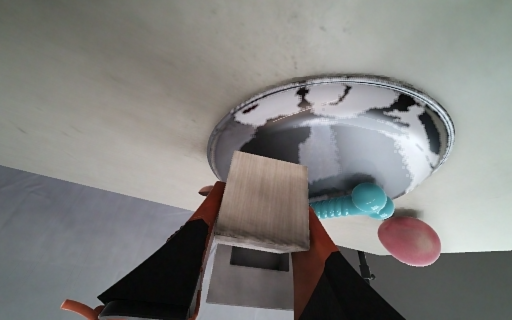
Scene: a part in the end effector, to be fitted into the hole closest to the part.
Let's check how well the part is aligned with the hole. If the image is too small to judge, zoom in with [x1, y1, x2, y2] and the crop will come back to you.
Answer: [150, 130, 330, 310]
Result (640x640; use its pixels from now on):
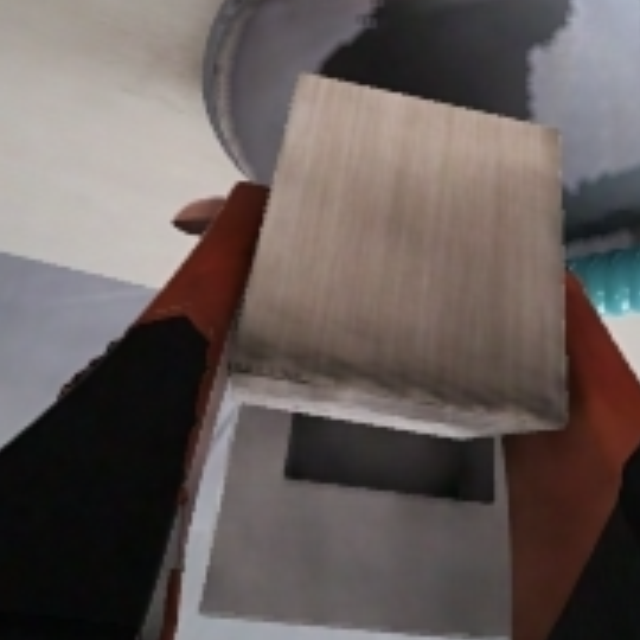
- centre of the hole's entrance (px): x=400, y=373
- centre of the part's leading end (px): x=365, y=299
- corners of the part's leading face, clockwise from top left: x=281, y=178, x=474, y=217, x=462, y=439, x=229, y=401
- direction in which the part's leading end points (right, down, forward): [-0.19, 0.49, 0.85]
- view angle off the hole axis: 18°

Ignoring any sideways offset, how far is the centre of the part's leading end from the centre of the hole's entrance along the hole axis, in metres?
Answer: Unclear from this far: probably 0.0240 to 0.0420 m. A closer look would help.
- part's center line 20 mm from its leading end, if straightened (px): x=388, y=272
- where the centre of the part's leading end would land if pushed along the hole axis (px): x=340, y=328

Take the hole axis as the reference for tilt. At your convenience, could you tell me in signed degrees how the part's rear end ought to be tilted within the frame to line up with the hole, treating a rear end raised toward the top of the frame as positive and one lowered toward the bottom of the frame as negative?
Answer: +2°

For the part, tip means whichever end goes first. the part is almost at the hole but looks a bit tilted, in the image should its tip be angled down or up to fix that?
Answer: its tip should be angled down.

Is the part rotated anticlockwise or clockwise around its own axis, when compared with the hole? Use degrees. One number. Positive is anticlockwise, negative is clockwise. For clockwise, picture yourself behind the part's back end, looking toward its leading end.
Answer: -1

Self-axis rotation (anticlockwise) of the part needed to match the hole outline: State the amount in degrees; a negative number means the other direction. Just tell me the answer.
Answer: 1

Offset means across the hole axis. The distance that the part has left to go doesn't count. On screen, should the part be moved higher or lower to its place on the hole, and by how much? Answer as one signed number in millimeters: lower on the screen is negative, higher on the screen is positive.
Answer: -10.3 mm

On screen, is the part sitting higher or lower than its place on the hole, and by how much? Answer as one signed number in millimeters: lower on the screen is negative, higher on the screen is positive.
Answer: +10.3 mm
